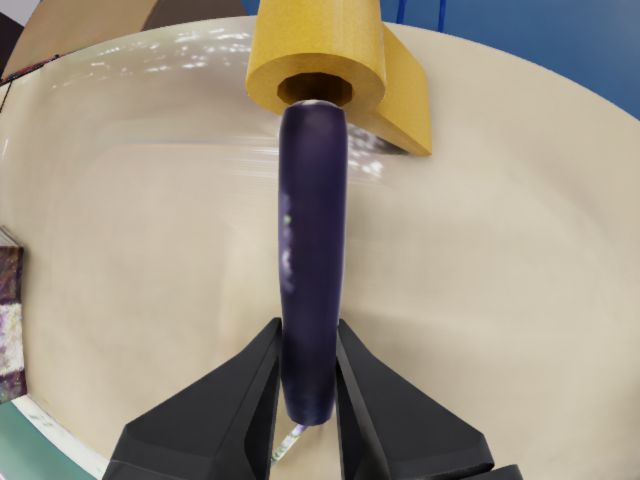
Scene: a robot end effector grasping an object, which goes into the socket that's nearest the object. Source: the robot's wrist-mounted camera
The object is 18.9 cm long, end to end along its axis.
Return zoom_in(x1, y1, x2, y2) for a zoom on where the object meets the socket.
zoom_in(180, 40, 500, 360)
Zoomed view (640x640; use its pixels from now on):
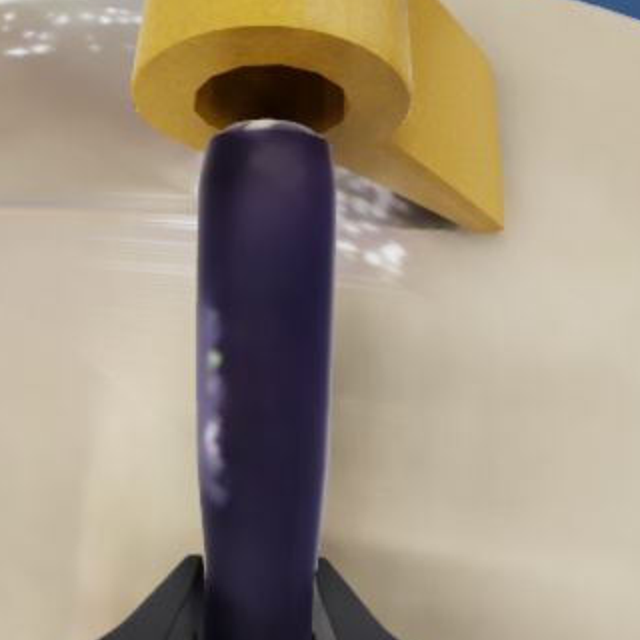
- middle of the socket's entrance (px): (270, 106)
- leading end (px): (269, 129)
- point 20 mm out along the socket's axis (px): (265, 224)
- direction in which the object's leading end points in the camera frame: [0.03, -0.98, -0.21]
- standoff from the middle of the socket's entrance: 2 mm
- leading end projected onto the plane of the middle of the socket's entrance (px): (269, 117)

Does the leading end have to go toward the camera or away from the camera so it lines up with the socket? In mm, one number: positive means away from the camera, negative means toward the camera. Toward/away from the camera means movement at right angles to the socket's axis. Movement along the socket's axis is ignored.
-4

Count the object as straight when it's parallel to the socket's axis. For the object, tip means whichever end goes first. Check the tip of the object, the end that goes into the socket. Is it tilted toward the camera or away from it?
Toward the camera

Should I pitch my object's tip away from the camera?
Yes.

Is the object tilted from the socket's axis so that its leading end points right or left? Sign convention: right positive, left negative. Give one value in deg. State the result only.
-1
